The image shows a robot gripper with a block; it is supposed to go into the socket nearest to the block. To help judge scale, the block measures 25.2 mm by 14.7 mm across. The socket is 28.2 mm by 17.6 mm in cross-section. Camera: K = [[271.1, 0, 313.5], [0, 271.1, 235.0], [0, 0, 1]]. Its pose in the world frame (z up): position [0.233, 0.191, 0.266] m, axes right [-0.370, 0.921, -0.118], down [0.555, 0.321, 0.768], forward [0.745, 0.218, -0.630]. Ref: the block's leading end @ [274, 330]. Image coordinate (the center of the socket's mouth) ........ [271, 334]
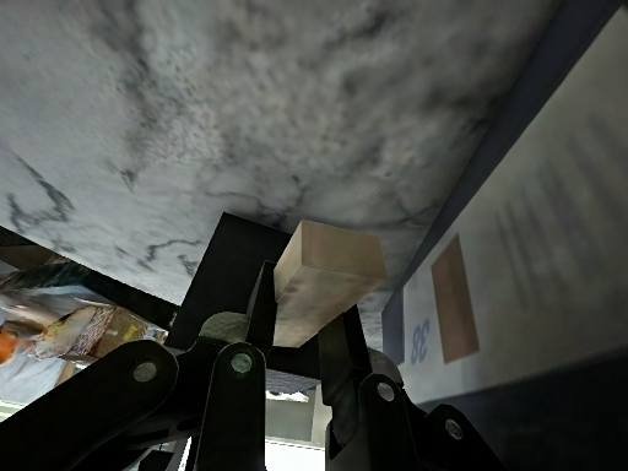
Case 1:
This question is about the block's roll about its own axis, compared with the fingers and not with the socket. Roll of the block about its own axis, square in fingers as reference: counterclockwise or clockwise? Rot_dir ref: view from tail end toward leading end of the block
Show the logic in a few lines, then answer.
Across its leading end, its midline runs from [247, 327] to [298, 332]
Square in the fingers, that would run from [248, 323] to [298, 336]
So it's rolled about 8° counterclockwise
=> Counterclockwise

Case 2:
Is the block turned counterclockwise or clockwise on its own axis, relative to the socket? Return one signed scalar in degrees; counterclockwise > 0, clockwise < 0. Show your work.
Across its leading end, its midline runs from [247, 327] to [298, 332]
Matched to the socket, that would run from [248, 323] to [298, 336]
So it's rolled about 9° counterclockwise
=> 9

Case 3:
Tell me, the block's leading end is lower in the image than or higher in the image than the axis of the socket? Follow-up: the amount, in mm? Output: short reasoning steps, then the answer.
Leading end at [274, 330], socket at [271, 334]
Gap along the axis ≈ 5.0 mm
Pushed straight in, it lands at [271, 333]
Its miss has a component of 0.9 px toward the top of the picture
Scale that way ≈ 2.07 px/mm
Offset = 0.9 / 2.07 = 0.4 mm
=> Higher, 0.4 mm

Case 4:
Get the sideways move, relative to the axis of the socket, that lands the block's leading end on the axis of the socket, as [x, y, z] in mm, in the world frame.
[0.0, 0.1, 0.4]

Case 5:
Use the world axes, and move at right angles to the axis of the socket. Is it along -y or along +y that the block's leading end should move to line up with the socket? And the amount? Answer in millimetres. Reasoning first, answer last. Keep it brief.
Move right ≈ 0.0 mm, along [0.00, 0.99, -0.13]
Move toward the bottom of the picture ≈ 0.4 mm, along [0.00, 0.13, 0.99]
y: 0.0 × 0.99 + 0.4 × 0.13 = 0.1 mm
=> +y, 0.1 mm

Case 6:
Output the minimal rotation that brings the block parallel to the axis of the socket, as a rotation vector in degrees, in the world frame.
[0, 0, 0]
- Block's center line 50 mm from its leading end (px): [311, 287]
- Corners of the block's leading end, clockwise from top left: [249, 312], [299, 317], [298, 348], [245, 344]
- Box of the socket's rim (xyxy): [238, 310, 300, 359]
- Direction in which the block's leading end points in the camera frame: [-0.37, 0.56, 0.74]
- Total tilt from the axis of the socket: 0°
